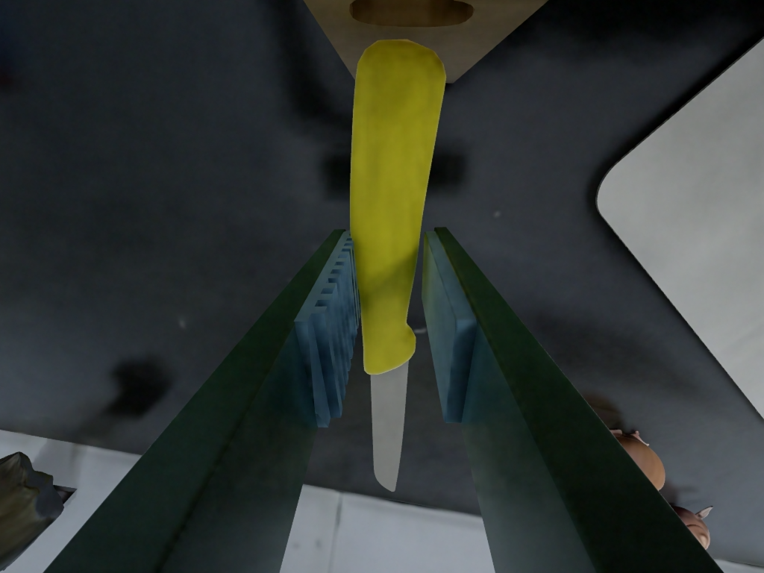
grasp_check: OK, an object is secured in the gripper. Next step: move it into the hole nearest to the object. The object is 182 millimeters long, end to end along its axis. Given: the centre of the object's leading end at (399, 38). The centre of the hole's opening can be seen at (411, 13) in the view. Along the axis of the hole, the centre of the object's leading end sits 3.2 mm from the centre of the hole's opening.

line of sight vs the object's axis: 76°
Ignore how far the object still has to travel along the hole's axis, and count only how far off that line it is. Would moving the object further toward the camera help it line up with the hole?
Yes
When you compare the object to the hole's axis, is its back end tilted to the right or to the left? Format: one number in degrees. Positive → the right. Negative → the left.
-1
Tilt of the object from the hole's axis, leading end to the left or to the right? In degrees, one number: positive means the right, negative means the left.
+1
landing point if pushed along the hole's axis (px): (400, 17)
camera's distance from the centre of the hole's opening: 7.4 cm
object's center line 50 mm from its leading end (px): (387, 262)
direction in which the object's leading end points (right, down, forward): [0.04, -0.87, -0.49]
